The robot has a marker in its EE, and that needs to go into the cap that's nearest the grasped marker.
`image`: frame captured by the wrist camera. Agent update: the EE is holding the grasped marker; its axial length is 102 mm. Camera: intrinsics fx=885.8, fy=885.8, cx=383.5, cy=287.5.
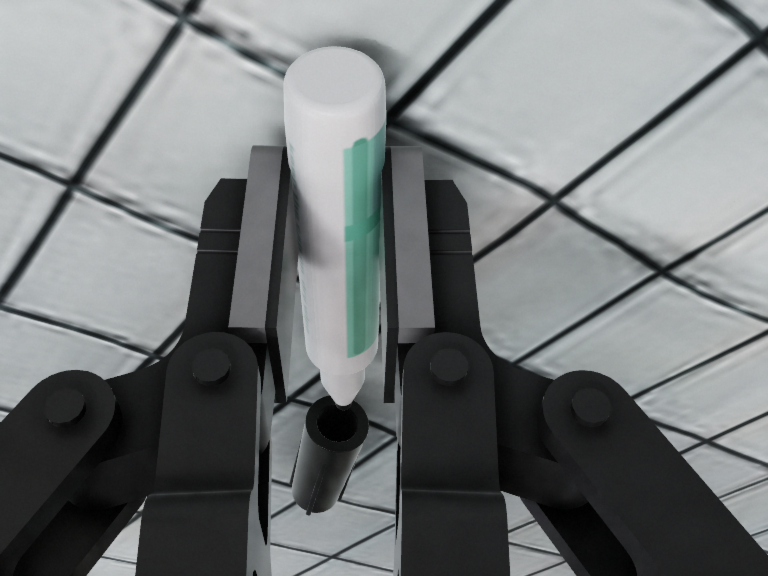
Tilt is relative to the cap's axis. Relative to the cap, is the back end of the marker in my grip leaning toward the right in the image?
No

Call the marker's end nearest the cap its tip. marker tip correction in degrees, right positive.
-9
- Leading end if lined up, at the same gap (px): (343, 403)
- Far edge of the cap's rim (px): (343, 405)
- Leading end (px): (343, 402)

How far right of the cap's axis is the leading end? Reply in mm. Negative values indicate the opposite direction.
0
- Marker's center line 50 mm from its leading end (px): (340, 283)

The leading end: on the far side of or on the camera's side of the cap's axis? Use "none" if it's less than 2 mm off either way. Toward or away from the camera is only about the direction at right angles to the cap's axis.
none

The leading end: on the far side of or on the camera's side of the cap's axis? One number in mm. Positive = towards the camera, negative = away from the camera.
0
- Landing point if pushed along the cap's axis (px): (337, 422)
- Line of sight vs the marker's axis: 27 degrees
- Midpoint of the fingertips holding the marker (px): (337, 213)

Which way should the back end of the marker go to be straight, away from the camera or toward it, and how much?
Away from the camera, 4 degrees.
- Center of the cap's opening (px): (337, 422)
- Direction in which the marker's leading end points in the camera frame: [-0.02, 0.56, 0.82]
